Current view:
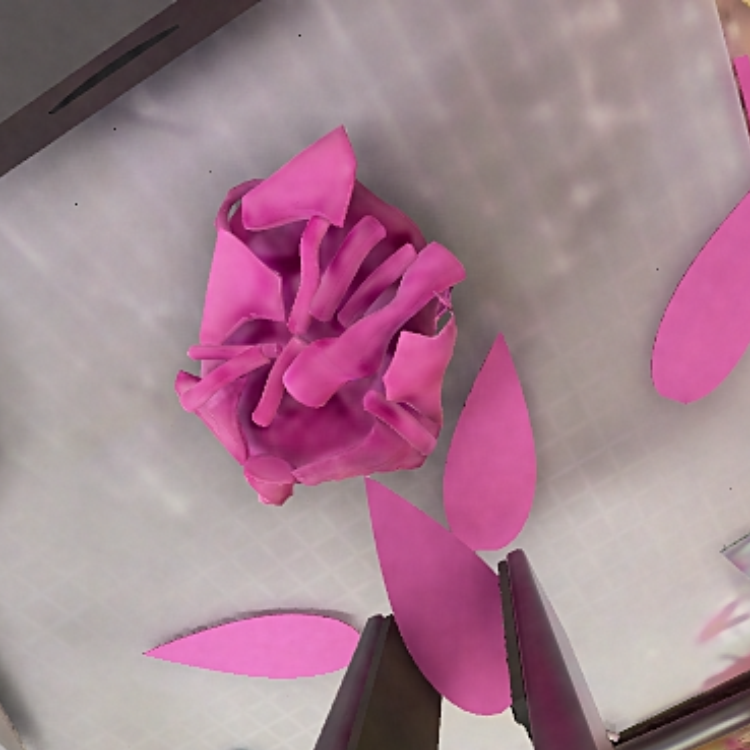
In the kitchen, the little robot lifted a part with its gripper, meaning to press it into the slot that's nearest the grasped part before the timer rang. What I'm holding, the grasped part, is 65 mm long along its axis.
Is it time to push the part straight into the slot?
No. Swing the part's rear end 5° closer to the camera, pivoting on its leading end. Then slide it straight in.
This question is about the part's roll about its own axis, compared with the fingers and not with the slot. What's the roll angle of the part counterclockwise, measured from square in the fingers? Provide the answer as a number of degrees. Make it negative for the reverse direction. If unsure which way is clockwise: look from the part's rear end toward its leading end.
-21
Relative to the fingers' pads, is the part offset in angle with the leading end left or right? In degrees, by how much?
2° left
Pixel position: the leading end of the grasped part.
(364, 475)
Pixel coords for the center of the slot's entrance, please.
(111, 68)
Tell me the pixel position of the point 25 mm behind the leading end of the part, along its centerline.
(428, 572)
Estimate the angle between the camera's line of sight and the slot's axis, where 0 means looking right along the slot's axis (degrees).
60
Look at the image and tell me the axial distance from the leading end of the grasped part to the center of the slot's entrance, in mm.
78
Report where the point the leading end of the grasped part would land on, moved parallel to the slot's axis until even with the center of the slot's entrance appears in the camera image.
(113, 68)
